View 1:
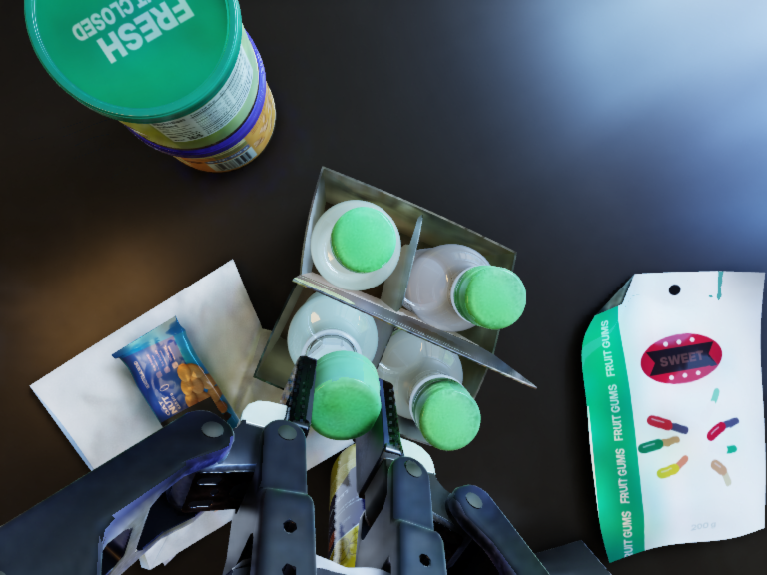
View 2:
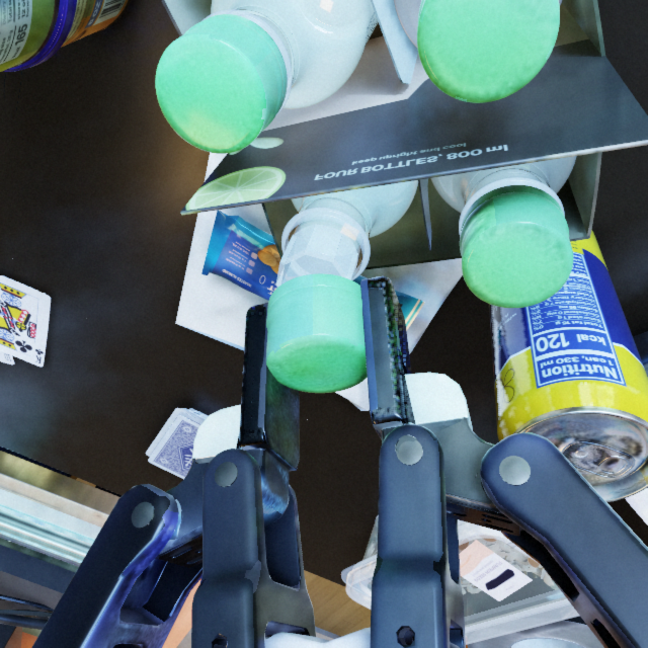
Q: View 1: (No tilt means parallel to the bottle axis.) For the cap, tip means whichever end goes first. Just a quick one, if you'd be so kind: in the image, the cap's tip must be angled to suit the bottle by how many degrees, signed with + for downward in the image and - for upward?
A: +17°
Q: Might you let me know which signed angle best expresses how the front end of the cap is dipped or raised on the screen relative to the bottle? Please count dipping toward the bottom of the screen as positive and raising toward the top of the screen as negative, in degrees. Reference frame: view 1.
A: -17°
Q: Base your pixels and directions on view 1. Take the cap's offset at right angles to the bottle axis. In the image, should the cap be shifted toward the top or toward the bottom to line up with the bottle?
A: Toward the top
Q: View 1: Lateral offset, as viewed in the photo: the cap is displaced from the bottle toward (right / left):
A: Right
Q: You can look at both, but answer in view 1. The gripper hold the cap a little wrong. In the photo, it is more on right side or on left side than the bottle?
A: Right side
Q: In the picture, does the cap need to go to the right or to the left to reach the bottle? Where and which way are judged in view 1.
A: It needs to go to the left.
